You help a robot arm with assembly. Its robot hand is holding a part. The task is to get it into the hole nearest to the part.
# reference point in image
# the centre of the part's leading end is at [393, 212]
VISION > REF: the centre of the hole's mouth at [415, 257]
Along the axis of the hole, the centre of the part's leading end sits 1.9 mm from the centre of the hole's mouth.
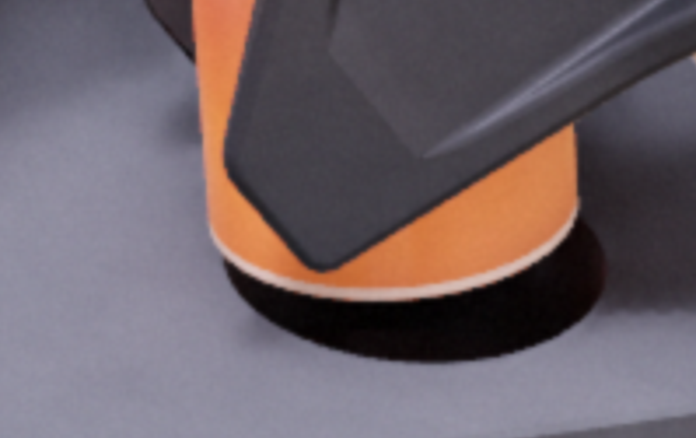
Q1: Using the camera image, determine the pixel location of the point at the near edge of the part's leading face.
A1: [386, 302]
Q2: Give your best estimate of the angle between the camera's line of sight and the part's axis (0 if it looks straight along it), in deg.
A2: 62°
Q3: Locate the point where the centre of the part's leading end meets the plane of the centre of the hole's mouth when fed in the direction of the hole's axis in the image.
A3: [392, 234]
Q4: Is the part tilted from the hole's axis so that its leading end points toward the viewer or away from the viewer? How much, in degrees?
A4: Toward, 3°
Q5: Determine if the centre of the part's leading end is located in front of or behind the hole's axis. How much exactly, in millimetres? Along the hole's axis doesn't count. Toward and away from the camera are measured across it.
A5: Behind, 3.1 mm
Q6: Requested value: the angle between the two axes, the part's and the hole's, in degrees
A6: 7°
